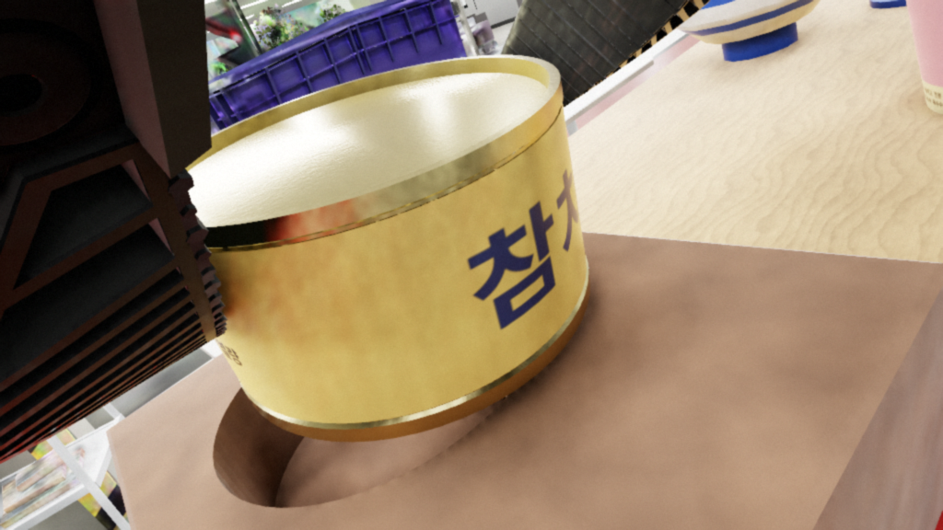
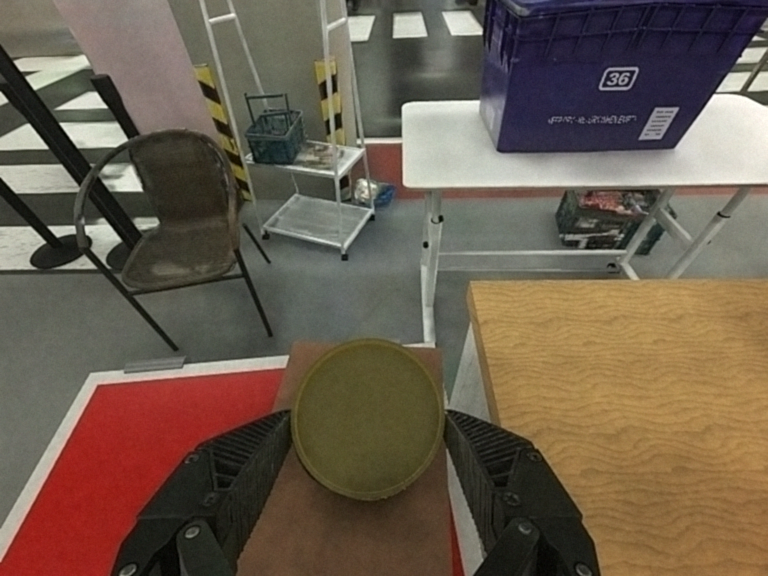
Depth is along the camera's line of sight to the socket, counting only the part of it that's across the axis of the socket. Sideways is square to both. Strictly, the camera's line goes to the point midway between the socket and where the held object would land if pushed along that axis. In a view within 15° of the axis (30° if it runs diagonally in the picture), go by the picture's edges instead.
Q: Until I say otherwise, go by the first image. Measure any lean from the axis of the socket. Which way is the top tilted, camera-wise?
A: Toward the camera.
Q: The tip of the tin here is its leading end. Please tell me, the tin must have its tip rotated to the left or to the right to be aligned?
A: To the right.
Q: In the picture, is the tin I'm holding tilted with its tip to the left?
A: Yes
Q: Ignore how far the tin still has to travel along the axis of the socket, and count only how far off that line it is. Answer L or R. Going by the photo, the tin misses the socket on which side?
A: R
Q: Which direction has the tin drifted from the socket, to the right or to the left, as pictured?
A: It has drifted to the right.
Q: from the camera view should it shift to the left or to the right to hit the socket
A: to the left
